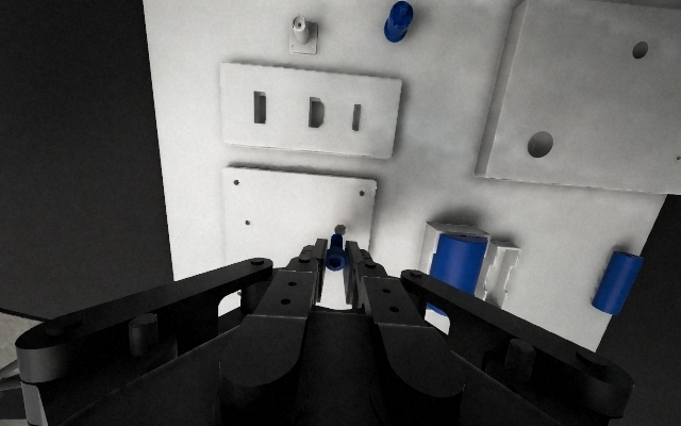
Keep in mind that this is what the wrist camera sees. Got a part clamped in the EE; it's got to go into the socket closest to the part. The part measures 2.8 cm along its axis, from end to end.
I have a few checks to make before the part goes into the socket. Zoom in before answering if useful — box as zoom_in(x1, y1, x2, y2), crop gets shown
zoom_in(270, 180, 380, 290)
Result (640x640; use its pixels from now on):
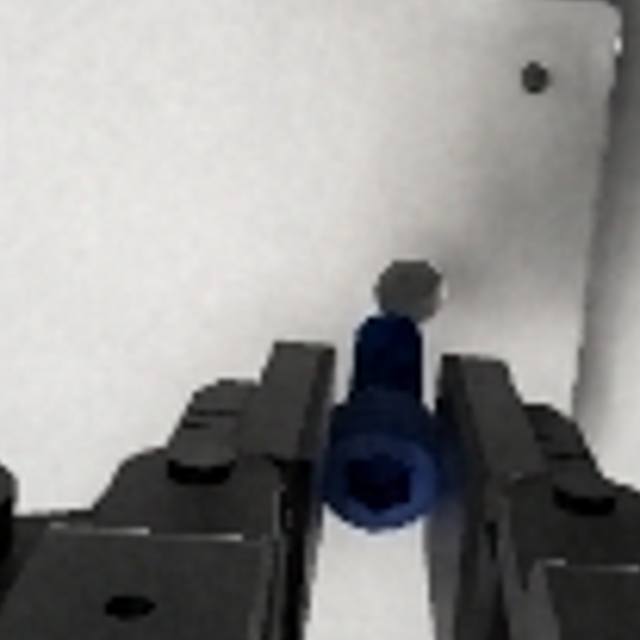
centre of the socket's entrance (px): [410, 292]
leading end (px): [389, 338]
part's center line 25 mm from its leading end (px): [380, 464]
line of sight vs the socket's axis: 19°
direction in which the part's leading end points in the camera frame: [0.02, -0.42, 0.91]
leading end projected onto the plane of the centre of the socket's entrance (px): [389, 309]
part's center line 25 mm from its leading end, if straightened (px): [386, 425]
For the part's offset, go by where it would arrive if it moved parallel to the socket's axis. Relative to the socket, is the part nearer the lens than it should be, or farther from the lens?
Farther
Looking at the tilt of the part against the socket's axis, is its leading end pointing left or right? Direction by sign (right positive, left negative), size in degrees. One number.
1
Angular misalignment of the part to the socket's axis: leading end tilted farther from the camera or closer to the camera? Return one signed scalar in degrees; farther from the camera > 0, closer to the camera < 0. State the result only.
-11
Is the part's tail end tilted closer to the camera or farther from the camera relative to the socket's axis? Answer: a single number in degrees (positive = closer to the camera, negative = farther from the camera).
-11
